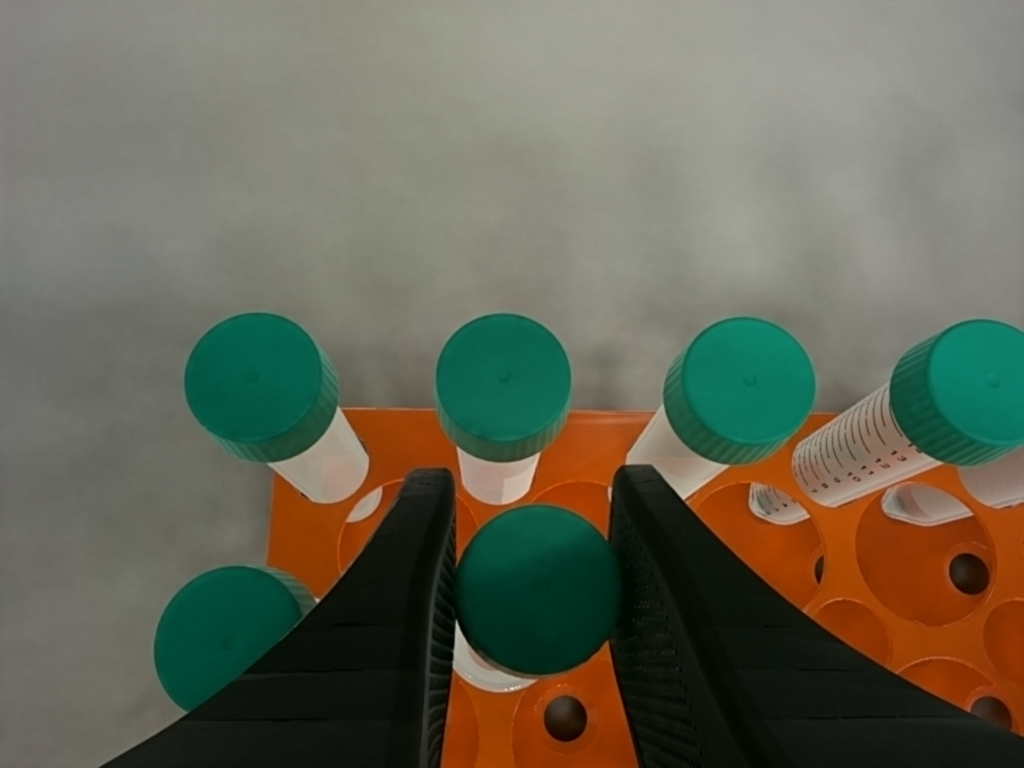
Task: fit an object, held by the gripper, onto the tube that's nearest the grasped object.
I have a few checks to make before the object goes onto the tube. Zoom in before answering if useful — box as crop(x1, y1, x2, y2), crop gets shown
crop(290, 430, 620, 760)
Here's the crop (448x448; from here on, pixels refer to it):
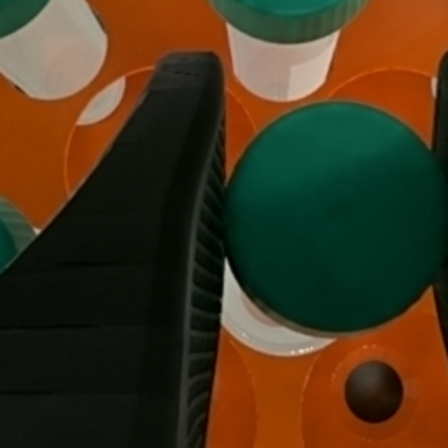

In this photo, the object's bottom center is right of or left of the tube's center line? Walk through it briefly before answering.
Bottom at (332,220), tube at (287,267)
Gap along the axis ≈ 5.3 mm
Pushed straight on, it lands at (329,224)
Its miss has a component of 42.5 px right
Scale that way ≈ 10.05 px/mm
Offset = 42.5 / 10.05 = 4.2 mm
So: Right

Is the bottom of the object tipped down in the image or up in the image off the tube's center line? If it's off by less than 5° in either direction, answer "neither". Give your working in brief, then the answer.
Bottom at (332,220)
10 mm back along its center line: (338,213)
If it were straight, that would be at (338,213)
The difference has a component of 0.1 px down in the image
At about 11.71 px/mm, that's 0.1 / 11.71 = 0.0 mm
Its top leans asin(0.0 / 10) = 0° that way
So: neither

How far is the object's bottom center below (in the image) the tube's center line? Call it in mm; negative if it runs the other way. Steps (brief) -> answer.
Bottom at (332,220), tube at (287,267)
Gap along the axis ≈ 5.3 mm
Pushed straight on, it lands at (329,224)
Its miss has a component of 43.3 px up in the image
Scale that way ≈ 10.39 px/mm
Offset = 43.3 / 10.39 = 4.2 mm
So: -4.2

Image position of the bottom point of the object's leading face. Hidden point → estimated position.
(333,338)

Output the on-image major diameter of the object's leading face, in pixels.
229

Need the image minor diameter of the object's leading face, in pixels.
221

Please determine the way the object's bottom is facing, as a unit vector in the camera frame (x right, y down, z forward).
[-0.02, 0.29, 0.96]

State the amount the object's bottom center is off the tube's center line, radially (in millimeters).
5.9
